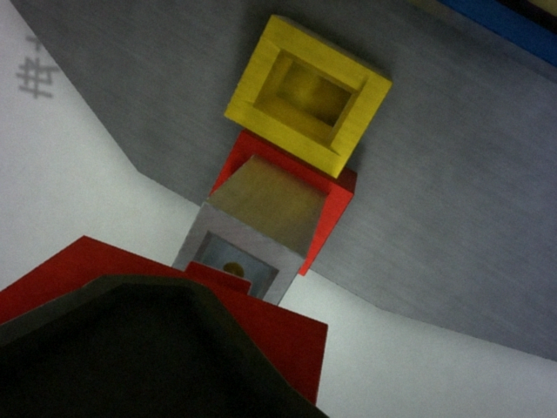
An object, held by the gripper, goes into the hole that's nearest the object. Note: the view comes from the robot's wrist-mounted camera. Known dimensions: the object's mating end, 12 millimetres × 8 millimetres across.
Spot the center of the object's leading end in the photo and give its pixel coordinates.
(221, 279)
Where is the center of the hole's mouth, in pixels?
(230, 273)
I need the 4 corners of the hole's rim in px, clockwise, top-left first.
(209, 233), (275, 271), (251, 312), (187, 276)
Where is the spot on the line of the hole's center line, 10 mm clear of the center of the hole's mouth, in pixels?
(215, 297)
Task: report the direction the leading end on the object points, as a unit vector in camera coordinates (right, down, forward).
[0.17, -0.30, 0.94]
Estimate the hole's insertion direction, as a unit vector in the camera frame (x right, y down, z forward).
[0.18, -0.30, 0.94]
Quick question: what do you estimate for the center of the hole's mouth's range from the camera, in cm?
10.5 cm
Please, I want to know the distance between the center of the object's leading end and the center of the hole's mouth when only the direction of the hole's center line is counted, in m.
0.0012 m
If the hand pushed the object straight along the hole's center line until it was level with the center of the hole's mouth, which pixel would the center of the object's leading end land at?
(223, 277)
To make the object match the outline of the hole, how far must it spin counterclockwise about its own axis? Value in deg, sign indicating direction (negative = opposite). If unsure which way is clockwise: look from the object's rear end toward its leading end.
-10.6
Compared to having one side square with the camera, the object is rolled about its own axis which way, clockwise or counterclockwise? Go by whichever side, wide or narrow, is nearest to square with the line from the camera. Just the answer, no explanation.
Counterclockwise
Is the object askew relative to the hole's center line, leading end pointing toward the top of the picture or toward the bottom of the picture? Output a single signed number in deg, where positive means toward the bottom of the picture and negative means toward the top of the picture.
0.3
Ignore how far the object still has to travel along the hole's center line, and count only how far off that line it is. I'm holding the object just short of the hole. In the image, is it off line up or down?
down
